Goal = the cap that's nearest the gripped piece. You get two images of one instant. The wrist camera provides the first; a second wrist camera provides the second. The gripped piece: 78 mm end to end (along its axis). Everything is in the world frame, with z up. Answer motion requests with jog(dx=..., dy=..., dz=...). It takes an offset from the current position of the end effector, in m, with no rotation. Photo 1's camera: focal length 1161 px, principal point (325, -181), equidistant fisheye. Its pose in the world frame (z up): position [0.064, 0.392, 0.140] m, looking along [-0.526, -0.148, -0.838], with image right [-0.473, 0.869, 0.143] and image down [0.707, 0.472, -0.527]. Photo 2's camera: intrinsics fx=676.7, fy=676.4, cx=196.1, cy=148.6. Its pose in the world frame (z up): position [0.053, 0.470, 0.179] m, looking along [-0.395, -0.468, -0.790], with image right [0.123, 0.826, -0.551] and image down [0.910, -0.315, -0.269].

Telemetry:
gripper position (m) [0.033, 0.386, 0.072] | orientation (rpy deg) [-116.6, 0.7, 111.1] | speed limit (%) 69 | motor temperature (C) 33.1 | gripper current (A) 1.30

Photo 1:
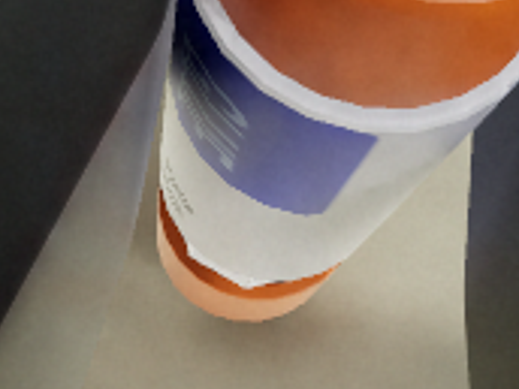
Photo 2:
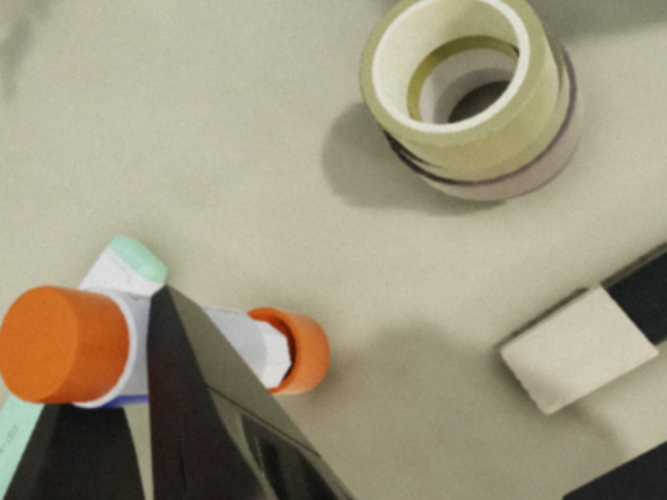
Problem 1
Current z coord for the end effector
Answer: 0.072
